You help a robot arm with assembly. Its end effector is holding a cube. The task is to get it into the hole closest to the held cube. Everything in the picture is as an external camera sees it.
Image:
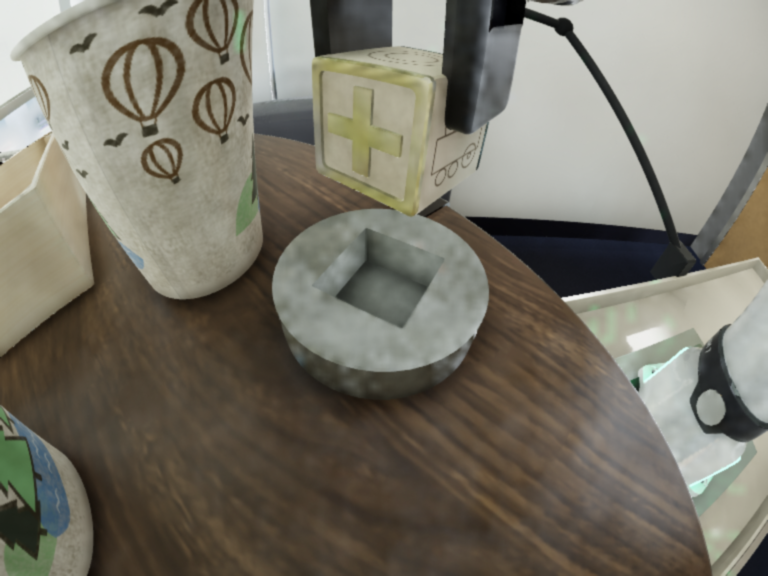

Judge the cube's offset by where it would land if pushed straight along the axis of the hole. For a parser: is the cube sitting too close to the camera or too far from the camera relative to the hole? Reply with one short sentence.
It is too close to the camera.
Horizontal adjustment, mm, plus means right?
-3 mm
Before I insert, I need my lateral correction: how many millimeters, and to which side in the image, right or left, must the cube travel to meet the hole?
3 mm, left
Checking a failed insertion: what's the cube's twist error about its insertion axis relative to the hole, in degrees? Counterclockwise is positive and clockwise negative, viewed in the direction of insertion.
-10°
